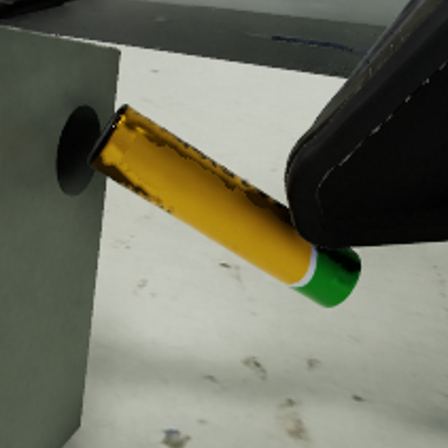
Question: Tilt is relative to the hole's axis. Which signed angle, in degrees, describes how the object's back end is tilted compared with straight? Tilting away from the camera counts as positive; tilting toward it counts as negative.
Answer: +30°

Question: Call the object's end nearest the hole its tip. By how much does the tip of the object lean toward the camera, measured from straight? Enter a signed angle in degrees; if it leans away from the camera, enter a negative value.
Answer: 30°

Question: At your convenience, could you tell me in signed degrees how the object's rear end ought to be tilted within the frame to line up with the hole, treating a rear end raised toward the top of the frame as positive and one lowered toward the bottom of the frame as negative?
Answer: +22°

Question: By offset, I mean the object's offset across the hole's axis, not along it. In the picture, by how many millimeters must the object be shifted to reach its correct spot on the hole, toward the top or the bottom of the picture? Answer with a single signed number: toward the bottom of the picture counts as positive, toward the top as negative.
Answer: +3 mm

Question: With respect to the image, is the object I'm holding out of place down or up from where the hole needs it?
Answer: up
